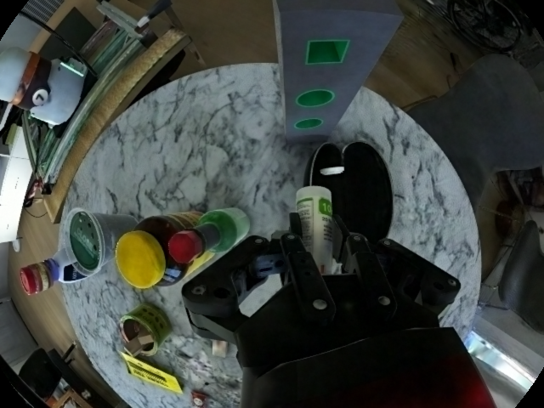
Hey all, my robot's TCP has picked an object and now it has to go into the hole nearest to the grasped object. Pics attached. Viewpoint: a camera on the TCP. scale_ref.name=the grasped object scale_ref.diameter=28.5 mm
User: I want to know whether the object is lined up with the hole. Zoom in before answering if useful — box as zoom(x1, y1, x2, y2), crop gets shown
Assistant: zoom(170, 20, 420, 270)
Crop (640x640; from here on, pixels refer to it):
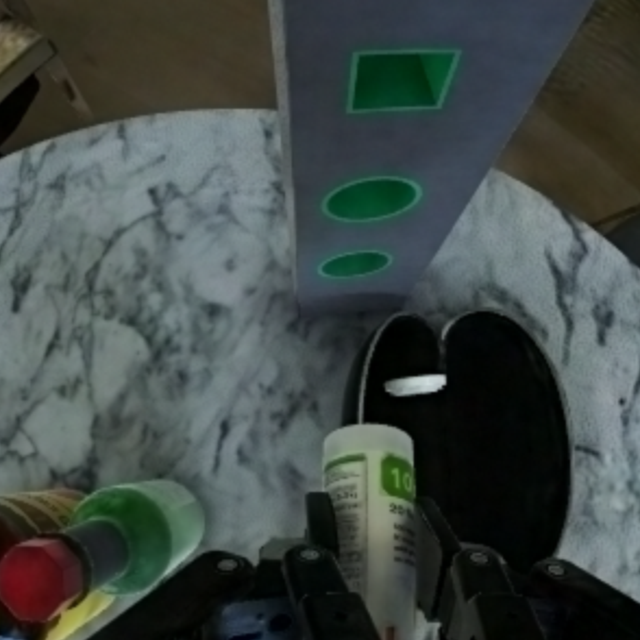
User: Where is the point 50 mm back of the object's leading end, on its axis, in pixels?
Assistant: (367, 601)
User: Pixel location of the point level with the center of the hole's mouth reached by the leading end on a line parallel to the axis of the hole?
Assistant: (330, 211)
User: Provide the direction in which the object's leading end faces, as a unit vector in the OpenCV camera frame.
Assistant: [0.07, -0.91, 0.40]
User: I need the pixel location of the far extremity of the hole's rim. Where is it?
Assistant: (373, 217)
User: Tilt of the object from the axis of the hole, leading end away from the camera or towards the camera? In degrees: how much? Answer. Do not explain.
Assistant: away, 26.5°
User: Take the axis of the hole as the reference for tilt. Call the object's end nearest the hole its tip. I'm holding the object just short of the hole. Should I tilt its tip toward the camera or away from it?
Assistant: Toward the camera.
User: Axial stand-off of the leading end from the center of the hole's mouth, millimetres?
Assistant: 80.1 mm
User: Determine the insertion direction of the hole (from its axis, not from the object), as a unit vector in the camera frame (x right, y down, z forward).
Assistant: [-0.13, -0.99, -0.01]
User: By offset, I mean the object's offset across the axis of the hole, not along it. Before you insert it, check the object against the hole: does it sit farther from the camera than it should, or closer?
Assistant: Farther
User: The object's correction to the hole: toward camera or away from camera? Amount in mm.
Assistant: Toward camera, 3.1 mm.
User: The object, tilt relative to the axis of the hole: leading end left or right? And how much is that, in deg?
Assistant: right, 5.1°
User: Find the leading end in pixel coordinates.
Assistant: (368, 444)
